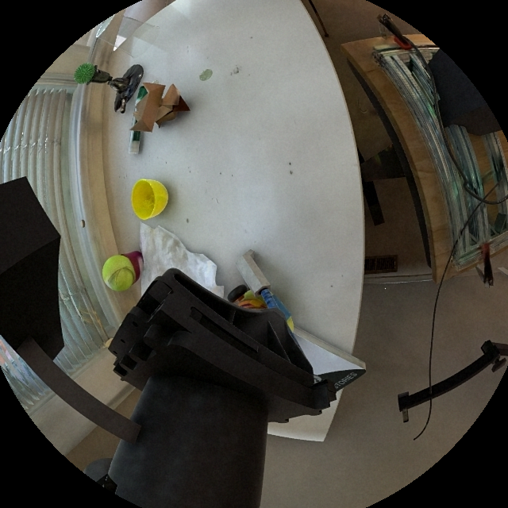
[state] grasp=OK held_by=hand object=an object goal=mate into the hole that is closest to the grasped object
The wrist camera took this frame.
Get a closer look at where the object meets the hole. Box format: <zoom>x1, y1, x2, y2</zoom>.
<zoom>220, 250, 320, 350</zoom>
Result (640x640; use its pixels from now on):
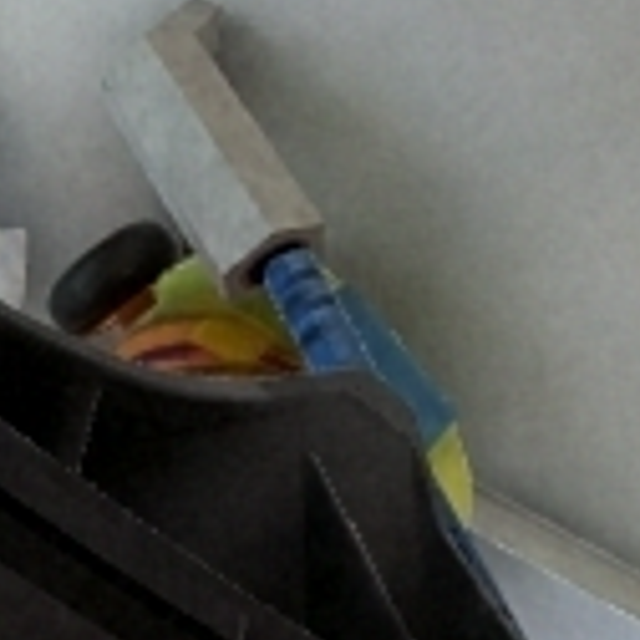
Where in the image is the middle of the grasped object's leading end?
(288, 266)
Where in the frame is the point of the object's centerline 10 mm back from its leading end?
(314, 315)
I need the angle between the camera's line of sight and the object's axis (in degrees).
60
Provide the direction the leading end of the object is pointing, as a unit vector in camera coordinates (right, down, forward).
[-0.37, -0.65, 0.66]
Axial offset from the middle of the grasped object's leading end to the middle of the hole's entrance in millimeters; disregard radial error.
2 mm
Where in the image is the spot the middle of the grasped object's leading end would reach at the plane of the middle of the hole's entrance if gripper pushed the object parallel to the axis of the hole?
(283, 258)
